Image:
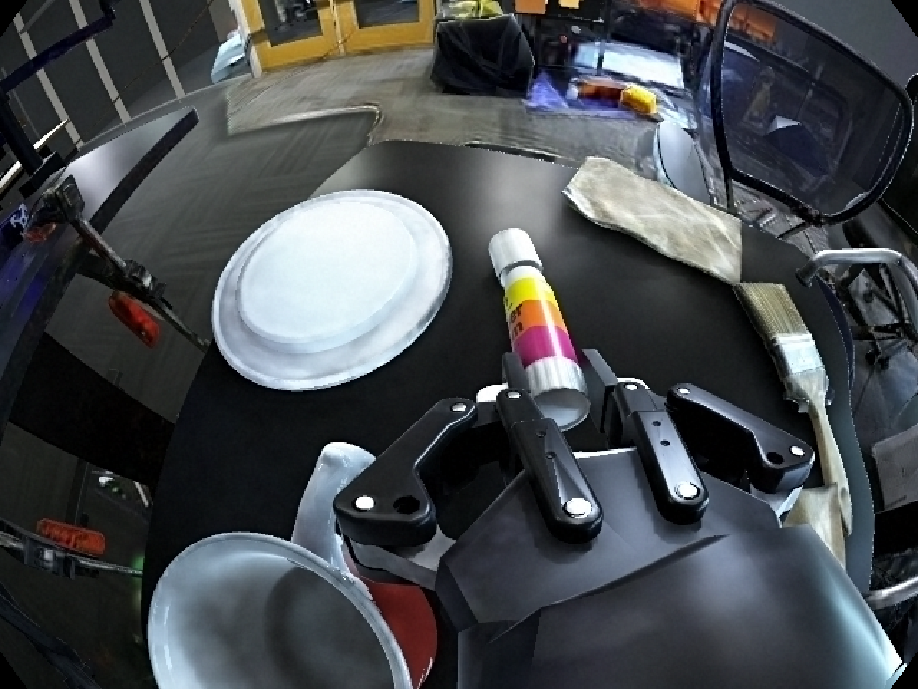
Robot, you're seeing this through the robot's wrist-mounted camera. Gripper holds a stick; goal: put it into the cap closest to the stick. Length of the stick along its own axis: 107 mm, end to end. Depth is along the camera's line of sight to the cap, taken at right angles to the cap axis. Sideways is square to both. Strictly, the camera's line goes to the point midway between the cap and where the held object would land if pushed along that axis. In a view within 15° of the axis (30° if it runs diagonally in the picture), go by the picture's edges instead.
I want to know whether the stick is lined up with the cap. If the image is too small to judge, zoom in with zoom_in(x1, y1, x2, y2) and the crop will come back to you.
zoom_in(400, 210, 660, 470)
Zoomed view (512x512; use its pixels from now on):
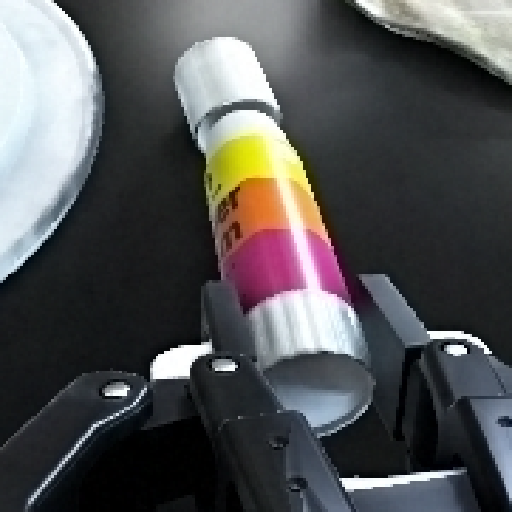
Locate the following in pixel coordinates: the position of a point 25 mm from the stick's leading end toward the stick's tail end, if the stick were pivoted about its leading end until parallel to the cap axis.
(266, 204)
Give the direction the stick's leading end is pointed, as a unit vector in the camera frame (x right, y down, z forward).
[0.00, -0.63, 0.77]
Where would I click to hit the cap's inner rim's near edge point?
(228, 103)
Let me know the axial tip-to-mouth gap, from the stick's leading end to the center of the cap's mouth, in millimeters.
8.2 mm
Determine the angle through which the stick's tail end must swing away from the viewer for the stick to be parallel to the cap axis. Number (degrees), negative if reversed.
22.1
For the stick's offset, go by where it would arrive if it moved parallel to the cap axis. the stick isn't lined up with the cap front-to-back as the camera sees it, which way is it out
forward, toward the camera
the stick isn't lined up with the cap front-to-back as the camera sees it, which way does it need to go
back, away from the camera
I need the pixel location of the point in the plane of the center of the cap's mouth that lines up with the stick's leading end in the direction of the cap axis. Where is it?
(236, 123)
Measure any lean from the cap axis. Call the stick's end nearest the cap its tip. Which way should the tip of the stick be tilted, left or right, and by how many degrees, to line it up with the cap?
Left, 2.5 degrees
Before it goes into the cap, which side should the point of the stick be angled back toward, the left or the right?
It should be angled back toward the left.
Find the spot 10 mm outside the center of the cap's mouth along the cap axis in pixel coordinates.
(246, 151)
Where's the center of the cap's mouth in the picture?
(238, 129)
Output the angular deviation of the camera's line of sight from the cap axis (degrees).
52.1 deg
